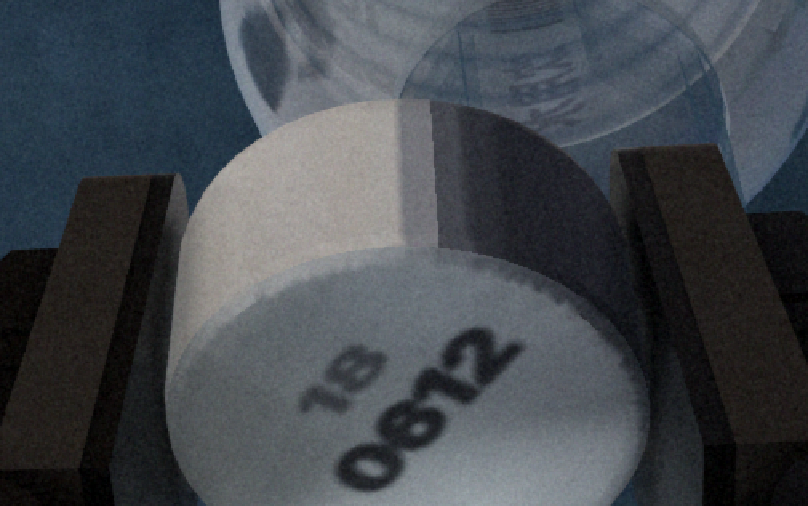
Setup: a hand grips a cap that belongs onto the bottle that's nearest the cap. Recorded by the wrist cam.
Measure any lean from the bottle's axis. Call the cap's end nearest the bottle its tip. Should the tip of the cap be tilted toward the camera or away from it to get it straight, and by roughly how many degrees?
Away from the camera, 11°
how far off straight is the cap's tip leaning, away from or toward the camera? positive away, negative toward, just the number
-11°
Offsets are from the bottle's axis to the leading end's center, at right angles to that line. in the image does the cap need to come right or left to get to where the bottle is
right
